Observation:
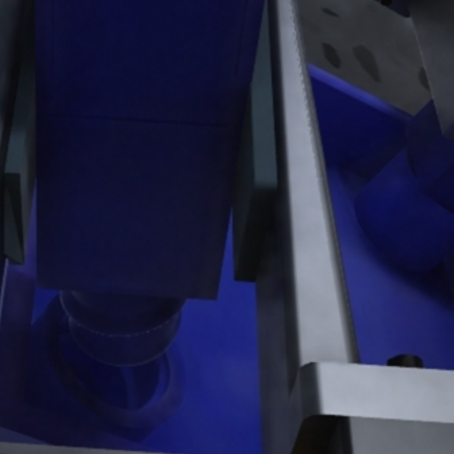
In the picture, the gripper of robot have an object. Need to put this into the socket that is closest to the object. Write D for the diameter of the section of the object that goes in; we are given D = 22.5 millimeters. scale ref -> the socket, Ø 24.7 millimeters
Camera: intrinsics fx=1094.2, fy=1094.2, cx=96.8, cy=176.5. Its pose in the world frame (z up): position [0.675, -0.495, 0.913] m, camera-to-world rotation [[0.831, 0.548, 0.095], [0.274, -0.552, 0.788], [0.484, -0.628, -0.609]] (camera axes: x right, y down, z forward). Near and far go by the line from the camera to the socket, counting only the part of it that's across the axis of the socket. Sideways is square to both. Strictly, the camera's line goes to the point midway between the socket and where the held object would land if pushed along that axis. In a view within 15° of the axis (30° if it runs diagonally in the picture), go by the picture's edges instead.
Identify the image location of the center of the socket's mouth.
[115, 353]
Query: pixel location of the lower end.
[122, 325]
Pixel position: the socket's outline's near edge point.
[83, 388]
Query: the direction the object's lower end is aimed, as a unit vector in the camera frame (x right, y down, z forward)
[-0.03, 0.74, 0.67]
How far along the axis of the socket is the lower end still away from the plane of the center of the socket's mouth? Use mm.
8.5 mm
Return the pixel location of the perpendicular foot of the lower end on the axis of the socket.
[137, 329]
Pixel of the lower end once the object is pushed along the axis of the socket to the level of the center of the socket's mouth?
[101, 349]
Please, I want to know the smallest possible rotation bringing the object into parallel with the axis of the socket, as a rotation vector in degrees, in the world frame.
[-7, 26, 0]
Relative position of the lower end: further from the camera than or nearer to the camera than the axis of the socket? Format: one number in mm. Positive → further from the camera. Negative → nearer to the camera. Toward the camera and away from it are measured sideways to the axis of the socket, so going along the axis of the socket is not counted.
-1.9
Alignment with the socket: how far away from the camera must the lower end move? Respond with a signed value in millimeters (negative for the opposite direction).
1.9
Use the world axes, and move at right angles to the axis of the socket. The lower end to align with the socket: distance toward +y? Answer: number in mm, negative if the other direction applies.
1.2
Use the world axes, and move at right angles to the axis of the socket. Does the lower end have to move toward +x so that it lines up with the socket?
yes
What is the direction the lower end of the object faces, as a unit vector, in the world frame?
[0.44, 0.11, -0.89]
